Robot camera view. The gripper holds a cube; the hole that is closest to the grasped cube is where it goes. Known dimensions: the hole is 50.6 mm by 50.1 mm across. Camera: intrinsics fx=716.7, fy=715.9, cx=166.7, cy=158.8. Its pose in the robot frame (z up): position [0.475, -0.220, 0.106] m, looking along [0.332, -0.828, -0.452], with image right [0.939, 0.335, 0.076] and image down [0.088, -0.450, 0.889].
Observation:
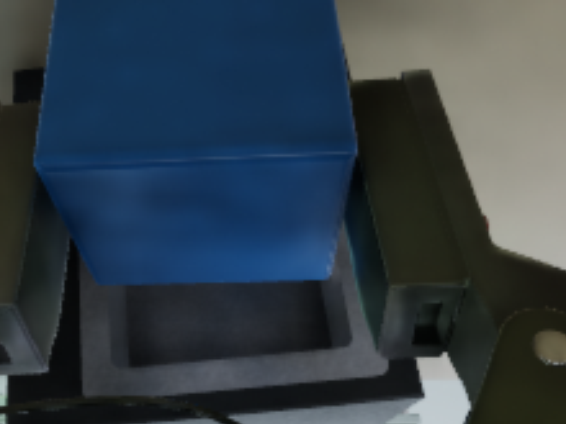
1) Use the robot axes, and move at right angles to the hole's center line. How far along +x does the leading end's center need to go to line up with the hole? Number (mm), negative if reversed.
+0.4

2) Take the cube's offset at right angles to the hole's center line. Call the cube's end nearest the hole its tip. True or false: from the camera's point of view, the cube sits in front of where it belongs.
False

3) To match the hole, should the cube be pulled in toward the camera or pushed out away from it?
Pulled in

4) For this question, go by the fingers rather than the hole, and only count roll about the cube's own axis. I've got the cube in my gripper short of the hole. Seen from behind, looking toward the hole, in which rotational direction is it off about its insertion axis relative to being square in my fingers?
Clockwise

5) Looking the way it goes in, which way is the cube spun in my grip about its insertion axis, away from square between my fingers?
Clockwise

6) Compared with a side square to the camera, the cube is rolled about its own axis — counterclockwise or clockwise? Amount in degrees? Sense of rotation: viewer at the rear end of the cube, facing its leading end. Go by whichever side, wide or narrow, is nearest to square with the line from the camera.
Clockwise, 5°

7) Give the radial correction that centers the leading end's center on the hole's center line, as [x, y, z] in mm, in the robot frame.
[0.4, 0.2, 12.4]

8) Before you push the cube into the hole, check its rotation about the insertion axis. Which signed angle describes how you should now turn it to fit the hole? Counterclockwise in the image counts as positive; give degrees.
+5°

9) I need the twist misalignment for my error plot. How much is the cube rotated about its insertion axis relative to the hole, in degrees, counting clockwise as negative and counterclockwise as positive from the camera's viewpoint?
-5°

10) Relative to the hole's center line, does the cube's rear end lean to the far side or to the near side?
Far side

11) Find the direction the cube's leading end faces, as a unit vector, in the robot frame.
[0.43, -0.90, 0.10]

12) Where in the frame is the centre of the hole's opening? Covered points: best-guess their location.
[218, 244]

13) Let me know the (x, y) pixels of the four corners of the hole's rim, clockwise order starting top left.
[101, 157], [312, 134], [354, 346], [110, 370]

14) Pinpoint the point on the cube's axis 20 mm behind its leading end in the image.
[203, 134]

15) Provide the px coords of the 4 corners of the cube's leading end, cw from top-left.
[107, 102], [310, 91], [331, 282], [94, 289]

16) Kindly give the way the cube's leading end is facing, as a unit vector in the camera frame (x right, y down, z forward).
[0.11, 0.53, 0.84]

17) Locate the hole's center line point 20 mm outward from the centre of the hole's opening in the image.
[215, 210]

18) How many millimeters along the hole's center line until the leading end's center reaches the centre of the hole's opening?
5.9 mm

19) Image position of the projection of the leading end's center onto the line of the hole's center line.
[217, 235]

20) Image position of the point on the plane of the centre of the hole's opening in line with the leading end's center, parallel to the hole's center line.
[210, 194]
